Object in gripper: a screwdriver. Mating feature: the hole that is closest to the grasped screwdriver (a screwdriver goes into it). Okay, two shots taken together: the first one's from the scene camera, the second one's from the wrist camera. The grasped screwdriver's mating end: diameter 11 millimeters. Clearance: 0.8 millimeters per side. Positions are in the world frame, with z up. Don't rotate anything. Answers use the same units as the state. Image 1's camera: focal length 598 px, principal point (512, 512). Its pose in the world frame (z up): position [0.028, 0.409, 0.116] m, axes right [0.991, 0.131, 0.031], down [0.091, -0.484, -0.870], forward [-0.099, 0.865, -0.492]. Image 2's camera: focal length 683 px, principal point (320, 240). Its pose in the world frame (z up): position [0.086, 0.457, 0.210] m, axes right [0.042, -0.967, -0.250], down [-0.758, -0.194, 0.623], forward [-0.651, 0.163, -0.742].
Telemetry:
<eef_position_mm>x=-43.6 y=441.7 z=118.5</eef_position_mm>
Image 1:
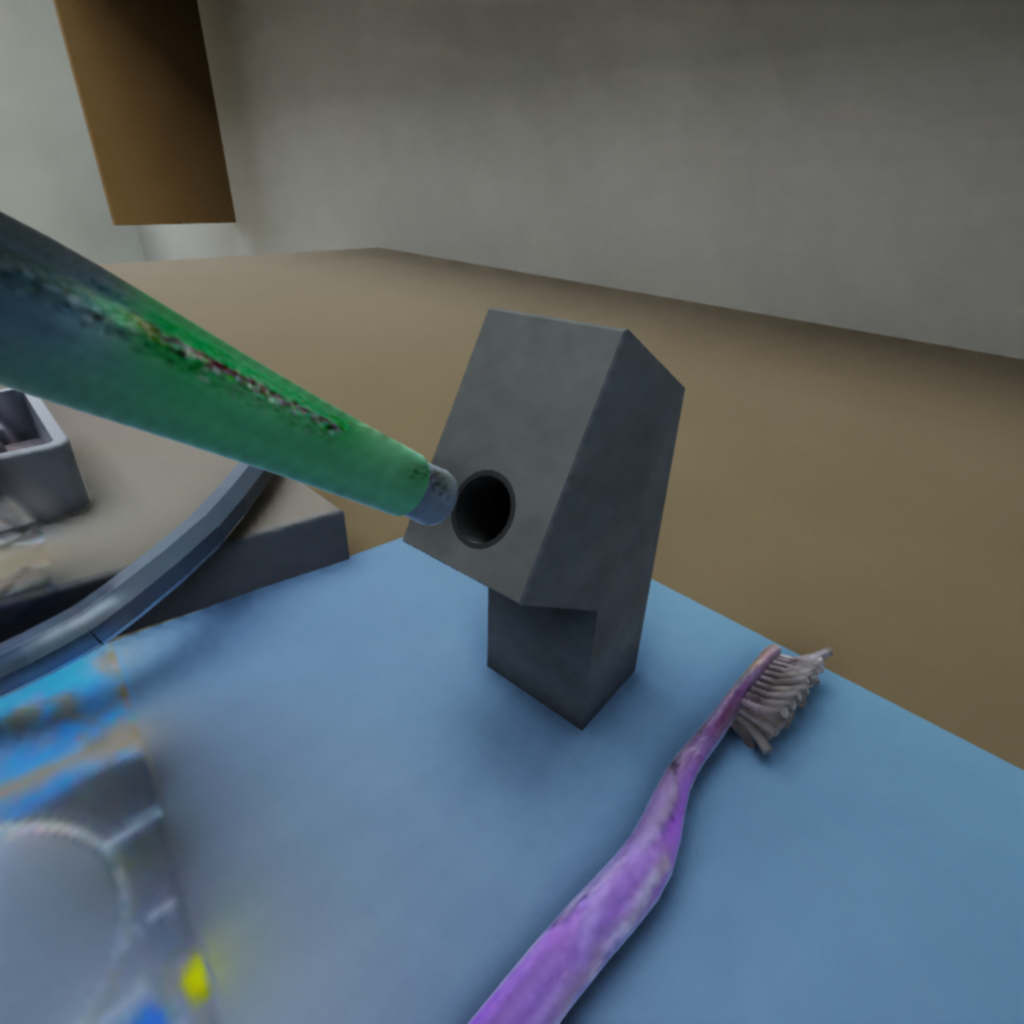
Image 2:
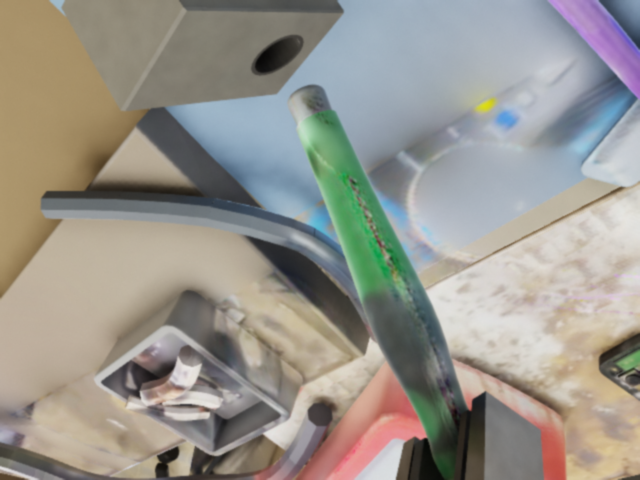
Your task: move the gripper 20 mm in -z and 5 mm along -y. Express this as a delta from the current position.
x=0.0 y=-5.0 z=-20.0
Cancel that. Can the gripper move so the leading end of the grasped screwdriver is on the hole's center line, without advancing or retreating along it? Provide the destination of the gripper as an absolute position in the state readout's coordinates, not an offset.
x=-43.7 y=442.1 z=118.9
